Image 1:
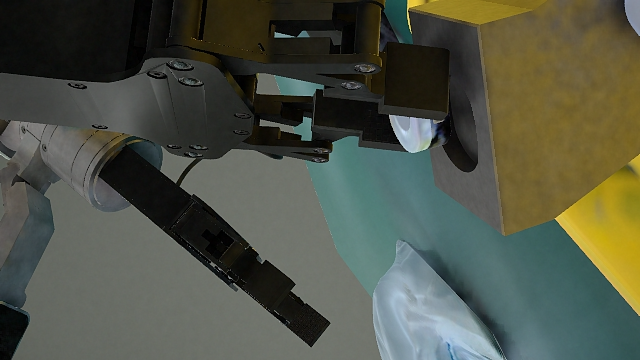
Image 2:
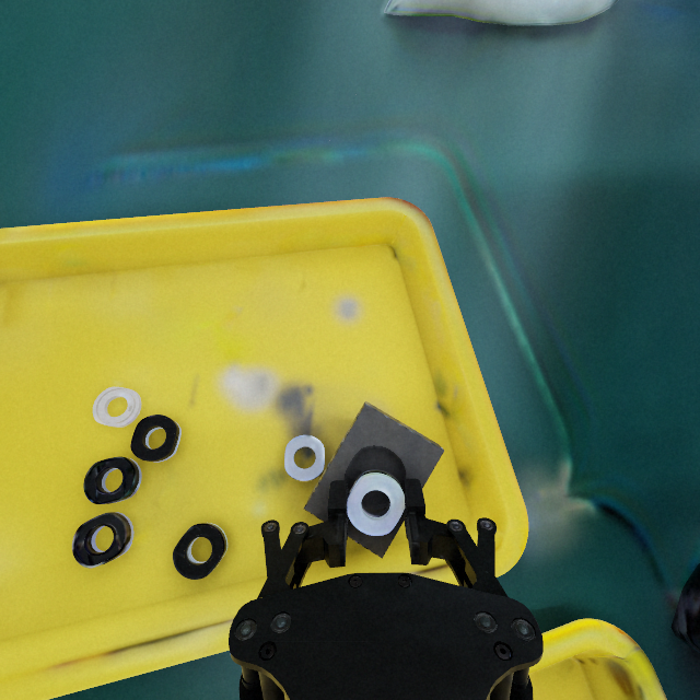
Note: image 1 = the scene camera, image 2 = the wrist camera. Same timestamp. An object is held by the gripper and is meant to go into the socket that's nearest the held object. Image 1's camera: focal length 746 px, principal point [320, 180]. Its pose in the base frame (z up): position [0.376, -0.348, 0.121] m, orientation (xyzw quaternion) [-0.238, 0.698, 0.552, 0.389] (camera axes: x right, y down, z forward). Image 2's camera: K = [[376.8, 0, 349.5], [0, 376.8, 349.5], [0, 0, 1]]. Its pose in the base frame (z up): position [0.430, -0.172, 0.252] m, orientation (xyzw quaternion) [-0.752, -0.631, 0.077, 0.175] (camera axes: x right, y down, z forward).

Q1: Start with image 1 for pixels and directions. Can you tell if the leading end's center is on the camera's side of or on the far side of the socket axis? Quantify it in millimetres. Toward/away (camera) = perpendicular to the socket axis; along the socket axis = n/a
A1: 1.7 mm to the far side
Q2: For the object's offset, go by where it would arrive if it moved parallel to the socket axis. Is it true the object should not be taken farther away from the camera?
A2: Yes
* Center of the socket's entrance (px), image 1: [453, 122]
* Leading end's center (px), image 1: [431, 99]
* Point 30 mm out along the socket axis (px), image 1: [359, 151]
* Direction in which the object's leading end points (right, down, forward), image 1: [0.94, -0.28, 0.19]
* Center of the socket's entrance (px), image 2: [374, 477]
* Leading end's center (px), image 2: [375, 497]
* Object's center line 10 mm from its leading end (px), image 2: [375, 505]
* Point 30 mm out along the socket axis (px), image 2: [375, 497]
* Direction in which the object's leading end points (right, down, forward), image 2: [0.04, 0.05, 1.00]
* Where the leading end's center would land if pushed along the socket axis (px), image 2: [375, 495]
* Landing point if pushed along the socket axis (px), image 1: [444, 96]
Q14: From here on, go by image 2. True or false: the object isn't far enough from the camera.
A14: False
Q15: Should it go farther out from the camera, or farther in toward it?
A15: Farther in toward the camera, 8.5 mm.
